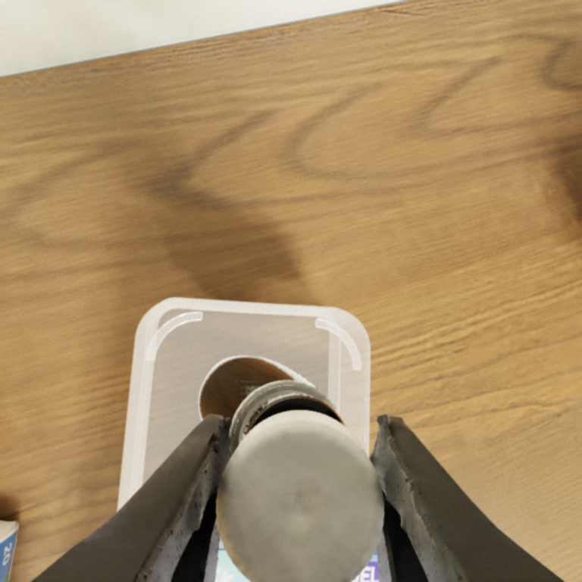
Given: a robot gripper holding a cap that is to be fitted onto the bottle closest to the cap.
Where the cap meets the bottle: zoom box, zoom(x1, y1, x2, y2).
zoom(160, 282, 460, 582)
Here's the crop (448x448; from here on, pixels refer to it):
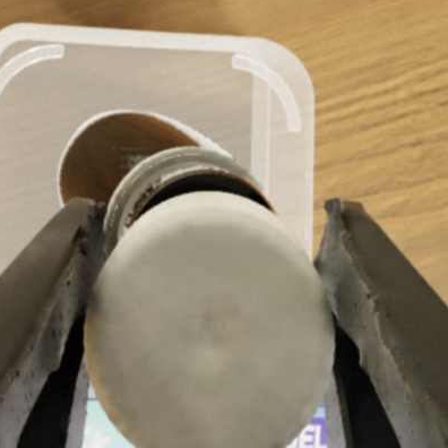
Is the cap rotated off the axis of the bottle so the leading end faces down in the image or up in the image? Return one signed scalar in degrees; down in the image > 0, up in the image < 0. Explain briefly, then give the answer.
Leading end at (209, 303)
10 mm back along its center line: (209, 325)
If it were straight, that would be at (223, 326)
The difference has a component of 1.2 px up in the image
At about 8.47 px/mm, that's 1.2 / 8.47 = 0.1 mm
Its tail end leans asin(0.1 / 10) = 1° that way, so its leading end points down in the image
Final answer: 1
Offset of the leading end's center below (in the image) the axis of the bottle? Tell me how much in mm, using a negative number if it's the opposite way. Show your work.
Leading end at (209, 303), bottle at (206, 254)
Gap along the axis ≈ 6.4 mm
Pushed straight on, it lands at (201, 290)
Its miss has a component of 35.4 px down in the image
Scale that way ≈ 6.98 px/mm
Offset = 35.4 / 6.98 = 5.1 mm
Final answer: 5.1
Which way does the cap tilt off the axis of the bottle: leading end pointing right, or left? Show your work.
Leading end at (209, 303)
10 mm back along its center line: (209, 325)
If it were straight, that would be at (223, 326)
The difference has a component of 14.7 px left
At about 7.89 px/mm, that's 14.7 / 7.89 = 1.9 mm
Its tail end leans asin(1.9 / 10) = 11° that way, so its leading end points right
Final answer: Right
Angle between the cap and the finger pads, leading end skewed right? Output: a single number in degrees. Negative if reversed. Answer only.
1
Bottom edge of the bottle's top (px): (206, 343)
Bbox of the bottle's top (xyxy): [122, 169, 285, 343]
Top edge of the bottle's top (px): (205, 169)
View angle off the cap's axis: 15°
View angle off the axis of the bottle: 16°
